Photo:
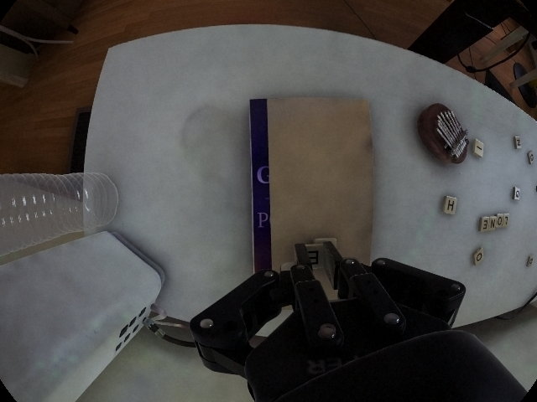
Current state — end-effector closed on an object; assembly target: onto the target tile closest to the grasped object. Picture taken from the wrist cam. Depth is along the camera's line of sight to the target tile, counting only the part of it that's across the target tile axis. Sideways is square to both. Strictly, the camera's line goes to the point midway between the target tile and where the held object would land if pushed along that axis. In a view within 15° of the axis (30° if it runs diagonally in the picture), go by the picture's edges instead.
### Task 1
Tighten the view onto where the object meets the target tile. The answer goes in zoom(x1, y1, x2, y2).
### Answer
zoom(250, 180, 350, 280)
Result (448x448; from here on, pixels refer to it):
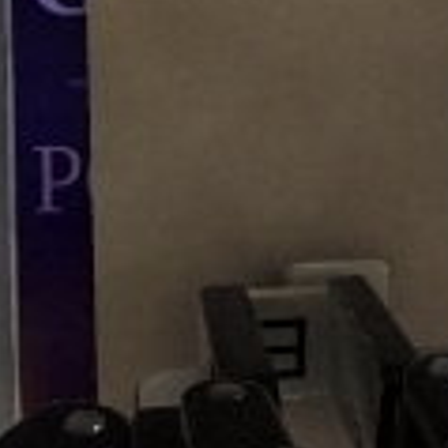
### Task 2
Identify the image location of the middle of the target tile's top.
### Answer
(337, 315)
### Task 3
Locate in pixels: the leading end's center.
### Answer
(278, 339)
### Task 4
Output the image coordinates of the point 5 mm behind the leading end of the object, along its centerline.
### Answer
(283, 348)
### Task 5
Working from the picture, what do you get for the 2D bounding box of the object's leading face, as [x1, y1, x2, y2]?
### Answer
[224, 284, 332, 393]
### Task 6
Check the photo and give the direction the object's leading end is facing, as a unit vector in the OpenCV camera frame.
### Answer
[0.01, -0.08, 1.00]
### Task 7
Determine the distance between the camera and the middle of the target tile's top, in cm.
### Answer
18.9 cm
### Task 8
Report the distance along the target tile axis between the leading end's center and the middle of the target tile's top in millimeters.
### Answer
9.4 mm
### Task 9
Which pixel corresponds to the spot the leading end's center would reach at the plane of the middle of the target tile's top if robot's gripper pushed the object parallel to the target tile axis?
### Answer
(272, 322)
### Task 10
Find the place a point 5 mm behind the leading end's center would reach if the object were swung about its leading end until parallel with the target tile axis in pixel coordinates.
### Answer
(281, 349)
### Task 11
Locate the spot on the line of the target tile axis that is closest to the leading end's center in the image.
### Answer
(346, 332)
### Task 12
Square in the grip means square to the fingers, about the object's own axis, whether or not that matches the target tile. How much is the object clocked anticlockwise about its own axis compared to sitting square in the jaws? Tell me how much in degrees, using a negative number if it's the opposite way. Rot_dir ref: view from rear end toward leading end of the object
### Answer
-2
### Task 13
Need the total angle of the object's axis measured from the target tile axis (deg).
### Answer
3
